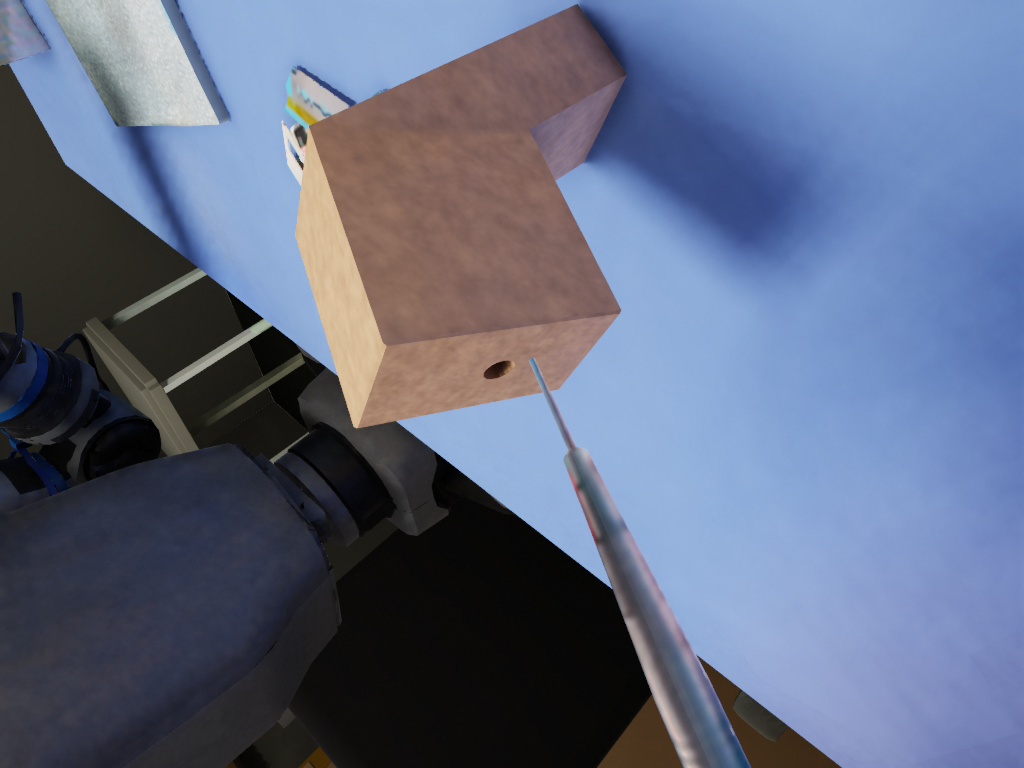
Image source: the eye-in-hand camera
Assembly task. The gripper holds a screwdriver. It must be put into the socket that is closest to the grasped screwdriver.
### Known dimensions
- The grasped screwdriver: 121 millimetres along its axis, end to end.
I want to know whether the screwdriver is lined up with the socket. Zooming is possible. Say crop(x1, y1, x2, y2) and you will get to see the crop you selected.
crop(430, 210, 760, 540)
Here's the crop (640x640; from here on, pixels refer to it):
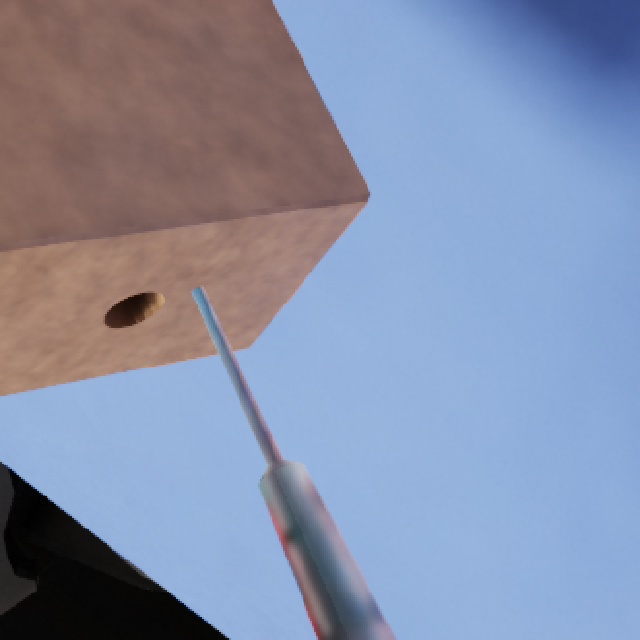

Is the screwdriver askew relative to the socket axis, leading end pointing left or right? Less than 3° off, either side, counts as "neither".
neither

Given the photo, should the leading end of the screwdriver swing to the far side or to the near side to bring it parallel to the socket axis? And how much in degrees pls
0°

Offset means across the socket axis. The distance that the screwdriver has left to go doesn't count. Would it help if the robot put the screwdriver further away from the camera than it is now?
Yes

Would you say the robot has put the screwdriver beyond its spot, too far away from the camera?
No
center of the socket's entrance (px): (133, 310)
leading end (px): (197, 289)
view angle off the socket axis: 66°
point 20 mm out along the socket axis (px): (205, 486)
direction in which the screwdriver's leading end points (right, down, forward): [-0.37, -0.85, 0.38]
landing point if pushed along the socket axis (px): (175, 239)
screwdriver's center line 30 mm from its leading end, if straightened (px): (328, 591)
